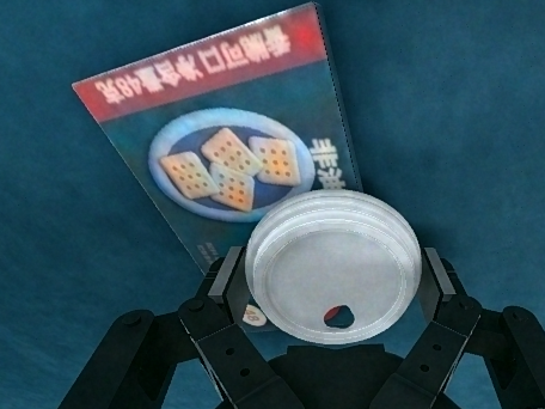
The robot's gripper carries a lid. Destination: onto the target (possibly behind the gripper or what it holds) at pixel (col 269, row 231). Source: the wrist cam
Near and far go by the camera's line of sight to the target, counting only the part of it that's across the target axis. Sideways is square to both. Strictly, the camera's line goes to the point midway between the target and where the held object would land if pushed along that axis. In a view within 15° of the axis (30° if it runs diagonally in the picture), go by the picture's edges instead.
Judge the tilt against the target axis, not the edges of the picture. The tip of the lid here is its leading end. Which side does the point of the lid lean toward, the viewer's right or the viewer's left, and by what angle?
The viewer's left, 5°
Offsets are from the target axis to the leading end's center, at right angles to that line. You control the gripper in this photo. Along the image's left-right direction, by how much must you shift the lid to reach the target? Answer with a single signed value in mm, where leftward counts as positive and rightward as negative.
+35.7 mm
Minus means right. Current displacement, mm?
-35.7 mm
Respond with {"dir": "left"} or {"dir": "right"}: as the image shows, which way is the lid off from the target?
{"dir": "right"}
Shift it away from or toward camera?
Toward
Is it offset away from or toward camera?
Away
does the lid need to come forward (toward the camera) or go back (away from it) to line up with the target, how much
forward, 1.2 mm
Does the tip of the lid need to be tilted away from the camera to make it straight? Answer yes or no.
no
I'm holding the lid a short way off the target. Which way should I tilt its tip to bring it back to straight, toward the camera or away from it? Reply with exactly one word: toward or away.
toward
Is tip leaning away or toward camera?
away
